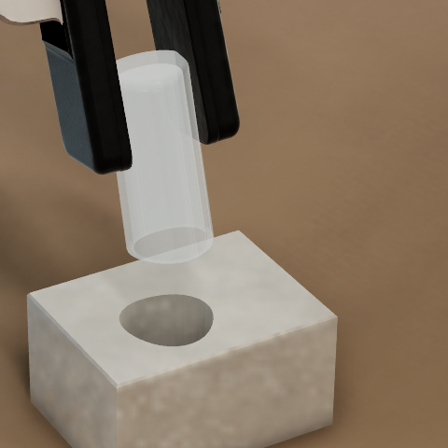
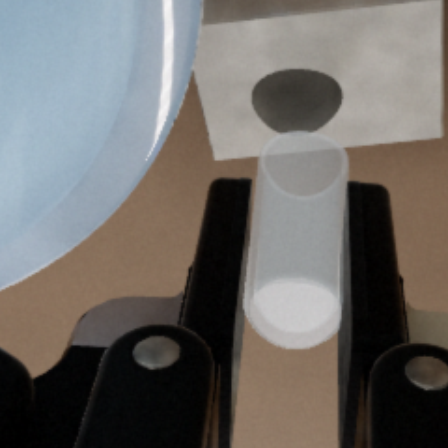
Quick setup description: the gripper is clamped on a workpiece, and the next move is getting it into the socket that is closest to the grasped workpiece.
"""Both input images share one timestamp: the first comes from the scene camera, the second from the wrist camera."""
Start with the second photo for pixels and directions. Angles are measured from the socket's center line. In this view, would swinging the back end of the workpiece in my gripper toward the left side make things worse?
Yes
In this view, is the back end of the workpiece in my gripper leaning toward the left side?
Yes
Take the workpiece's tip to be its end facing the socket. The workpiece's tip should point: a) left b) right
a
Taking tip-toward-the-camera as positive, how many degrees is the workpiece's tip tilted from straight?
-8 degrees
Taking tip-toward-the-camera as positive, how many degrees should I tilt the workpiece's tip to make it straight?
8 degrees
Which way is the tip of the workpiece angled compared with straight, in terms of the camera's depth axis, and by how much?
Away from the camera, 8°
